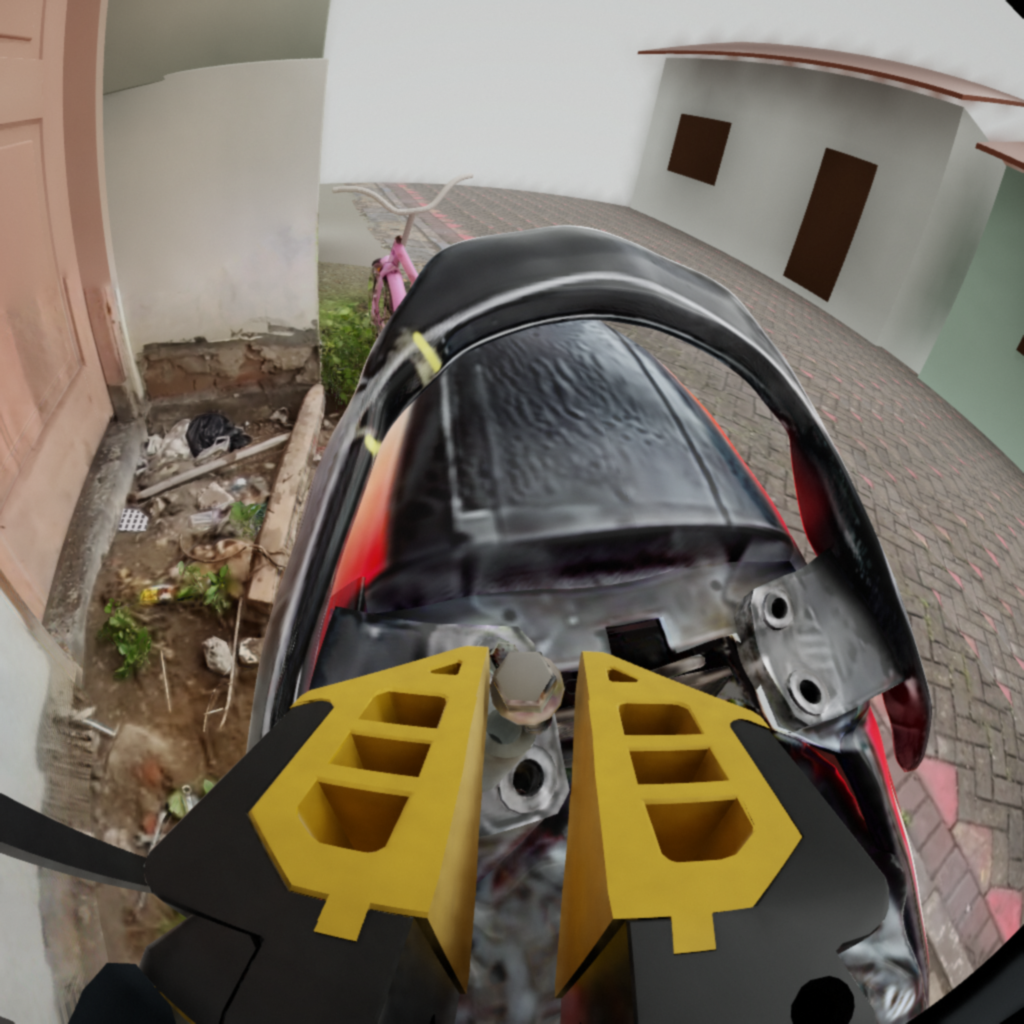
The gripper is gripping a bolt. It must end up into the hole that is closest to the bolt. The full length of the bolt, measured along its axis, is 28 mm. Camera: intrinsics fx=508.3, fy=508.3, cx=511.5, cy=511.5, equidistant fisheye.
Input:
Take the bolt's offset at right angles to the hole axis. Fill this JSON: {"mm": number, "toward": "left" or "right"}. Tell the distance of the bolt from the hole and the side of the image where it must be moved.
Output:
{"mm": 6.9, "toward": "left"}
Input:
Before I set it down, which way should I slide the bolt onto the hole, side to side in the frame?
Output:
Left
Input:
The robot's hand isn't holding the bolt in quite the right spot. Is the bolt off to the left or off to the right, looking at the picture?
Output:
It's off to the right.
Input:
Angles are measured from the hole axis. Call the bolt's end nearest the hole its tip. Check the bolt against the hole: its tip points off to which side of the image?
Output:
Right
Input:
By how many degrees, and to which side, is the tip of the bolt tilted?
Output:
21° to the right
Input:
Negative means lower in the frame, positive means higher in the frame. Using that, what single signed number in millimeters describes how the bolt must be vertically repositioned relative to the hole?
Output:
-1.2 mm
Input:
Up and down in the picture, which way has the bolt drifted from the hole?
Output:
Up
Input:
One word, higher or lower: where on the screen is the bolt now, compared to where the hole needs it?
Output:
higher
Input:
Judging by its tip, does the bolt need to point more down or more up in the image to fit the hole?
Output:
down
